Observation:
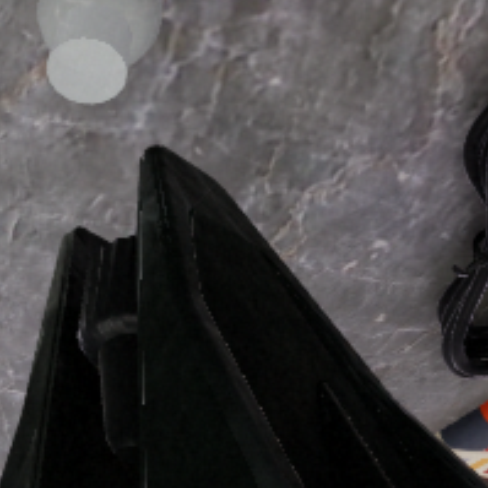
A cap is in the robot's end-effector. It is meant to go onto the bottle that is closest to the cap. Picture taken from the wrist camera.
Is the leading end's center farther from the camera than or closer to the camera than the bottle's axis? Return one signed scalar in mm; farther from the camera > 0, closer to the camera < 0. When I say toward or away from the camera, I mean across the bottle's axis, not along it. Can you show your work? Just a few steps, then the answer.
Leading end at (146, 274), bottle at (86, 71)
Gap along the axis ≈ 26.9 mm
Pushed straight on, it lands at (156, 138)
Its miss has a component of 56.1 px farther from the camera
Scale that way ≈ 5.3 px/mm
Offset = 56.1 / 5.3 = 10.6 mm
Answer: 10.6

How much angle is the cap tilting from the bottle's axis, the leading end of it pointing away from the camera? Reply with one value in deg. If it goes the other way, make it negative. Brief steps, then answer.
If it were straight, the cap would be seen about 51° from end-on
It's seen about 50° from end-on
Its tail end leans 51 - 50 = 1° closer to the camera, so its leading end points farther from the camera
Answer: 1

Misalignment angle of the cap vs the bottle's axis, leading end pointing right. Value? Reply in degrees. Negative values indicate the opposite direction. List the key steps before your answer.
Leading end at (146, 274)
20 mm back along its center line: (138, 411)
If it were straight, that would be at (137, 411)
The difference has a component of 0.8 px right
At about 9.01 px/mm, that's 0.8 / 9.01 = 0.1 mm
Its tail end leans asin(0.1 / 20) = 0° that way
Answer: 0

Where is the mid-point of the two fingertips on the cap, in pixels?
(191, 236)

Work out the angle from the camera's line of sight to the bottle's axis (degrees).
36

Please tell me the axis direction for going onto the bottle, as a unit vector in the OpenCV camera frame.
[0.01, -0.67, 0.75]

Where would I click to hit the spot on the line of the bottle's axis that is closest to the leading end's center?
(59, 205)
